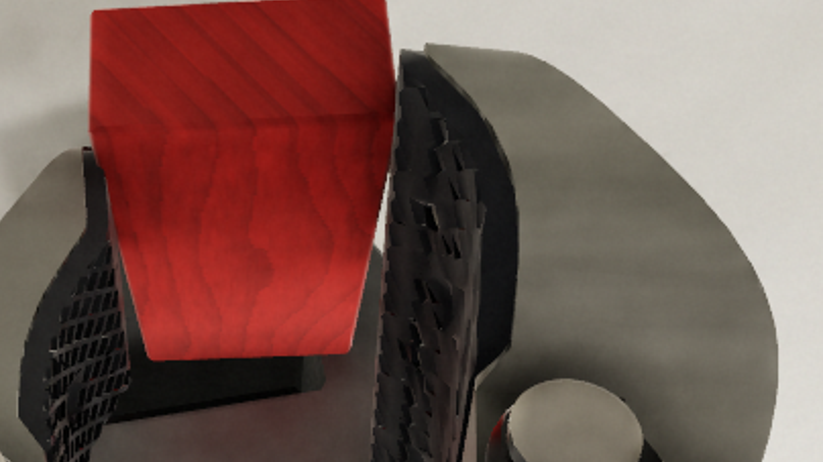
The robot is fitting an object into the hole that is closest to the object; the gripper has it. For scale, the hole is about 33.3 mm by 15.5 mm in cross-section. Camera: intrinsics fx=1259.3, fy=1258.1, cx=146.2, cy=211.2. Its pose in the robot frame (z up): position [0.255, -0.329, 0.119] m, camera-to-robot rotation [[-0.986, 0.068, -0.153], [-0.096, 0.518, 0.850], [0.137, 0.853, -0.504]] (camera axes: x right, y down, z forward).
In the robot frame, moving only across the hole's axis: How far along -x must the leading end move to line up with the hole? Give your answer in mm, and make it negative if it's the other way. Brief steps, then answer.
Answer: Move right ≈ -7.0 mm, along [-0.98, -0.18, 0.09]
Move farther from the camera ≈ -1.4 mm, along [-0.09, -0.02, -1.00]
x: -7.0 × -0.98 + -1.4 × -0.09 = 7.0 mm
Final answer: -7.0

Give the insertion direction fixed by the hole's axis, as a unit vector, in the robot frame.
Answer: [-0.18, 0.98, 0.00]

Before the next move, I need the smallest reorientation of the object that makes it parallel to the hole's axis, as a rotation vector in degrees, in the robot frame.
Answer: [2, 0, 0]

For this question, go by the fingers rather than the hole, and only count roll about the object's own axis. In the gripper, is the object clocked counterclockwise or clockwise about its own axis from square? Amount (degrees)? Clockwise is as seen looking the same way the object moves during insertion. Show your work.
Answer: Across its leading end, its midline runs from (147,345) to (349,338)
Square in the fingers, that would run from (147,343) to (349,340)
So it's rolled about 2° counterclockwise
Final answer: 2° counterclockwise

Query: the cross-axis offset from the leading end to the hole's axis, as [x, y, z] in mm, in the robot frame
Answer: [7.0, 1.3, 0.7]

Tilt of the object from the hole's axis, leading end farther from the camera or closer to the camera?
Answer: farther

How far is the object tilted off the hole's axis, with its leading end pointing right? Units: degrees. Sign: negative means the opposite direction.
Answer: 0

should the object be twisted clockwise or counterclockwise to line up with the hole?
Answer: counterclockwise

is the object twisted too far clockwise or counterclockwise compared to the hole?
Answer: clockwise

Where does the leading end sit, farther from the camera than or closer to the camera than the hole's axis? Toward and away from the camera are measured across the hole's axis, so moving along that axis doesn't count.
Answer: farther

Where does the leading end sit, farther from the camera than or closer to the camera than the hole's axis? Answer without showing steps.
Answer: farther

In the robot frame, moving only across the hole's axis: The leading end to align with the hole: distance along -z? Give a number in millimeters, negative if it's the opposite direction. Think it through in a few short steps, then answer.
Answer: Move right ≈ -7.0 mm, along [-0.98, -0.18, 0.09]
Move farther from the camera ≈ -1.4 mm, along [-0.09, -0.02, -1.00]
z: -7.0 × 0.09 + -1.4 × -1.0 = 0.8 mm
Final answer: -0.8

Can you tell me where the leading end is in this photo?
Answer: (248,341)

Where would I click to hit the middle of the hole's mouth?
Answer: (198,356)

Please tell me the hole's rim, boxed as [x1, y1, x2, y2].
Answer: [74, 287, 328, 428]

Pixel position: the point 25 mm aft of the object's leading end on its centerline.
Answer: (245,263)

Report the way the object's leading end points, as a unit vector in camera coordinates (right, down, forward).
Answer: [0.08, 0.47, 0.88]

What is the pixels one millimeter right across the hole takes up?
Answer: 7.2

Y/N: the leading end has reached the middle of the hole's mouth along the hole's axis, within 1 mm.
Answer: yes

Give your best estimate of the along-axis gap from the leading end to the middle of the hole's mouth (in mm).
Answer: 0.6

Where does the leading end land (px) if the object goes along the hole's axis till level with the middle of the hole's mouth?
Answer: (248,343)

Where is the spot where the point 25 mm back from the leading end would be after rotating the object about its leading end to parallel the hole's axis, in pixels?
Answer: (244,258)
